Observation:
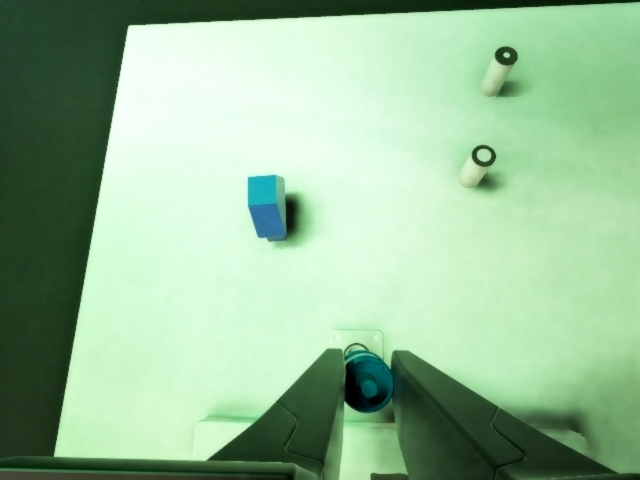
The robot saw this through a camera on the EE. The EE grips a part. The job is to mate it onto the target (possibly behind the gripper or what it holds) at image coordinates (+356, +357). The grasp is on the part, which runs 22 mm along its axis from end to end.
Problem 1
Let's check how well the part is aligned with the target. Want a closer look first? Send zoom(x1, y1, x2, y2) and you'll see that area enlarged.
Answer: zoom(340, 290, 460, 410)
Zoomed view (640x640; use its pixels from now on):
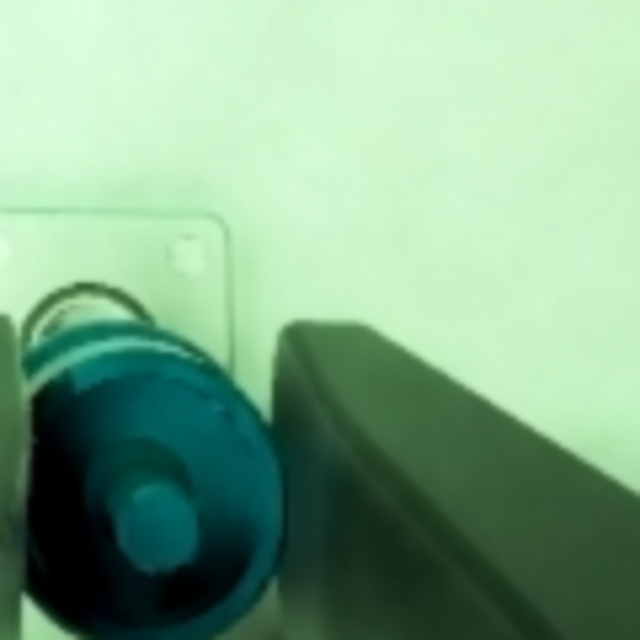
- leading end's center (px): [115, 460]
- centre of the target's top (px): [89, 359]
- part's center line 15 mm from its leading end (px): [143, 501]
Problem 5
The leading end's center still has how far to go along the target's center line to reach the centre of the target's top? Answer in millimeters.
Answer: Can't tell exactly from nearly end-on: about 0 to 14 mm. A side view would settle it.
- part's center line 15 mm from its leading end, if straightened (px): [121, 479]
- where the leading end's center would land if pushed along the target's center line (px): [113, 454]
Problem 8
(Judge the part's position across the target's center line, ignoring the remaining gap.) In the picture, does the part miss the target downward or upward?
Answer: It misses downward in the picture.
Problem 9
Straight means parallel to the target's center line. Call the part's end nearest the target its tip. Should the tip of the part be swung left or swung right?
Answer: It should be swung right.
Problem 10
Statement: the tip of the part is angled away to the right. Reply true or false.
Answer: false
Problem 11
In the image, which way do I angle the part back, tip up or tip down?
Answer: Tip down
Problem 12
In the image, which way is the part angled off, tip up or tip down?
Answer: Tip up
